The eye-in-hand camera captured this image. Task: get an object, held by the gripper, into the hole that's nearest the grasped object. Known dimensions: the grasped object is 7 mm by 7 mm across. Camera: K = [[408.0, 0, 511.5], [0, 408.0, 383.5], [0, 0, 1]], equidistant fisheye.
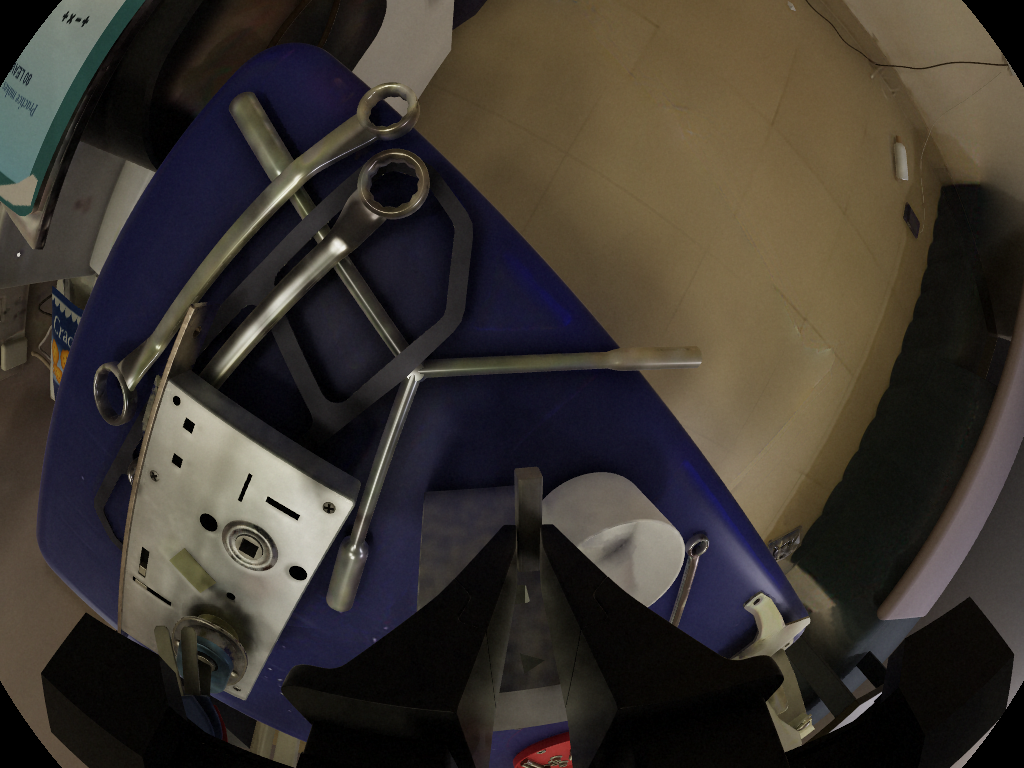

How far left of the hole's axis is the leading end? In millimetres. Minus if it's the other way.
-4.3
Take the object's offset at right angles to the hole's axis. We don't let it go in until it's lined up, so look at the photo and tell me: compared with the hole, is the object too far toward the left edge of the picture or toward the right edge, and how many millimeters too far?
Toward the right edge, 4.3 mm
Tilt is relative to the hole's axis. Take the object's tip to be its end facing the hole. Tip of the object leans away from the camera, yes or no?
No
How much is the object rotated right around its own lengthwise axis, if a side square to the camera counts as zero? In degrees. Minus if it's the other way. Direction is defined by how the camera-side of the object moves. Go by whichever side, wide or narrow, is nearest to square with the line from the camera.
10
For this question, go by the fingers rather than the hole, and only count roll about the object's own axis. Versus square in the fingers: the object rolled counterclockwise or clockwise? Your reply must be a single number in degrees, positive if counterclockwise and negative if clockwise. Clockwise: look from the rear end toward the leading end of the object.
9
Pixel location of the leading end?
(528, 565)
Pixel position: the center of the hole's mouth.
(514, 594)
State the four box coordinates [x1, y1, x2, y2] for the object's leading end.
[515, 557, 541, 573]
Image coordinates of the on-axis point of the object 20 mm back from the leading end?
(528, 512)
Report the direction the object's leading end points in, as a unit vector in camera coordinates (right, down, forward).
[0.02, 0.97, 0.23]
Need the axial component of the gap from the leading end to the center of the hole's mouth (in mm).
13.8
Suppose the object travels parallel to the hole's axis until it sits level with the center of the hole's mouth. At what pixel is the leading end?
(527, 594)
